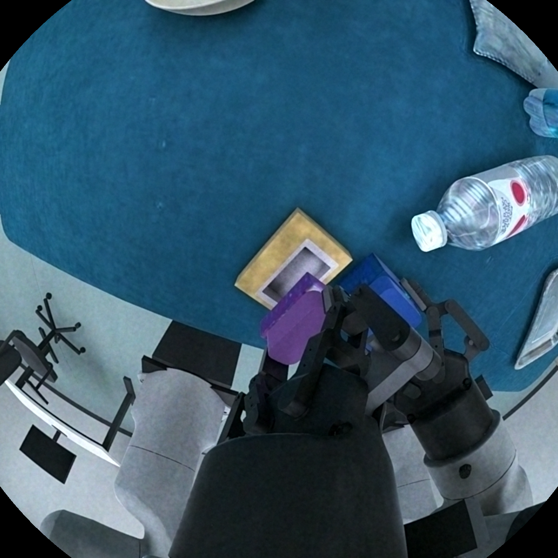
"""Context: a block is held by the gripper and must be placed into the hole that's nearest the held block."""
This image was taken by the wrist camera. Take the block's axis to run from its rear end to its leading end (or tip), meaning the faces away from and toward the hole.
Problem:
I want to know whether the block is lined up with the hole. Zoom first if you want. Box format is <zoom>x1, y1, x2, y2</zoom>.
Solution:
<zoom>200, 210, 360, 370</zoom>
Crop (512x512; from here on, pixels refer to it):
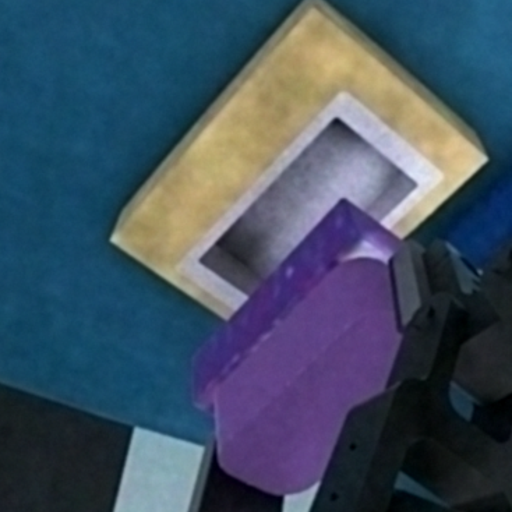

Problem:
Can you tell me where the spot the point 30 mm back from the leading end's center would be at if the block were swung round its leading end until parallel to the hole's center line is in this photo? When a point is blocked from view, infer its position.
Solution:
(307, 388)

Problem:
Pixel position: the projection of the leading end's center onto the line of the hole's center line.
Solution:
(304, 285)

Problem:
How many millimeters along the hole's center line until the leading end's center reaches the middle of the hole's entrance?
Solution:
30.9 mm

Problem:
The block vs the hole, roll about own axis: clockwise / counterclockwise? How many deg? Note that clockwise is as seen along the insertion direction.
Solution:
Counterclockwise, 0.3 degrees

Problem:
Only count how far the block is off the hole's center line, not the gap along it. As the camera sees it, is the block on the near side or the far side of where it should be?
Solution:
the far side

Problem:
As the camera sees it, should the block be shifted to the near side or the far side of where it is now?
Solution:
the near side

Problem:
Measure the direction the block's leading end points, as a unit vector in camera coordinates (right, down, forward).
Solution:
[-0.08, -0.48, 0.87]

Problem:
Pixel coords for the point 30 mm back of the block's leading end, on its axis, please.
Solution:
(325, 386)

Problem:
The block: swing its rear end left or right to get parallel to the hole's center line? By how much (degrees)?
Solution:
Left, 8.1 degrees

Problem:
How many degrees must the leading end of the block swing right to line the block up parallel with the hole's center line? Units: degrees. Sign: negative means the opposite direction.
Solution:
8.1

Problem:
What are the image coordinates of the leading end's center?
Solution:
(308, 311)

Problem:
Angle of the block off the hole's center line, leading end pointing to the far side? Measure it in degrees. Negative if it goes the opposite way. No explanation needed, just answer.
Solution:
1.3

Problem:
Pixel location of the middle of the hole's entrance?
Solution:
(305, 224)

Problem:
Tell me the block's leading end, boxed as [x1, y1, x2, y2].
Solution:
[190, 195, 429, 407]

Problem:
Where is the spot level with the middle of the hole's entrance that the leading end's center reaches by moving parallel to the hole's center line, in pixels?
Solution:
(308, 248)

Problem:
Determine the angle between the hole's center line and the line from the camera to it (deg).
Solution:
30.7 degrees
